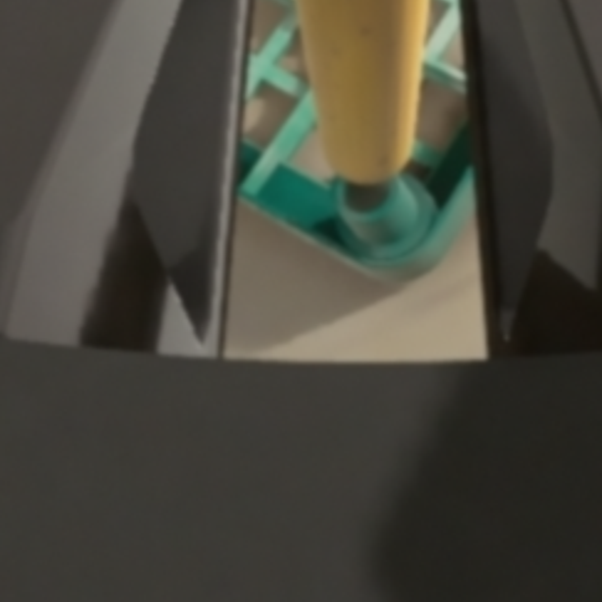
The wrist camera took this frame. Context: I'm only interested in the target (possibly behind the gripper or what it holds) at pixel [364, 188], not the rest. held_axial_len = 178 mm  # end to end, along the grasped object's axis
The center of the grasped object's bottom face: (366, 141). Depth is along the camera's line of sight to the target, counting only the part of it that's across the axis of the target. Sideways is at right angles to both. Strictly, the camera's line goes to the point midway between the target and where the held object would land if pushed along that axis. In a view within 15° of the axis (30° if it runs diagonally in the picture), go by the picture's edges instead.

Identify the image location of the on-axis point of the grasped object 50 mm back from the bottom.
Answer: (364, 76)
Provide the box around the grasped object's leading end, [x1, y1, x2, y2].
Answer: [321, 100, 412, 183]
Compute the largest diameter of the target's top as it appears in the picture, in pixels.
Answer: 70 px
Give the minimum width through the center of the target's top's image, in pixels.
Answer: 62 px
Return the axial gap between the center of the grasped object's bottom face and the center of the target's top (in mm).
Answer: 11.5 mm
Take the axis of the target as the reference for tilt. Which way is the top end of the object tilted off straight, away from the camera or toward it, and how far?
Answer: Toward the camera, 10 degrees
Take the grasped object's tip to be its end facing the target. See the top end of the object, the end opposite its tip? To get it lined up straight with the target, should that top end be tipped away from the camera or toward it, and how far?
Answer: Away from the camera, 10 degrees.
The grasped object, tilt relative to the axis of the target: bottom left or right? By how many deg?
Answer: left, 7°
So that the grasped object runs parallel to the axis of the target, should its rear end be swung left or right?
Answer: left
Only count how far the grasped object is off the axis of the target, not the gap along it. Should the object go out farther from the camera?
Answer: No
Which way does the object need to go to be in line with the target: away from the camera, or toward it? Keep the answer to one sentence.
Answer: It needs to go toward the camera.
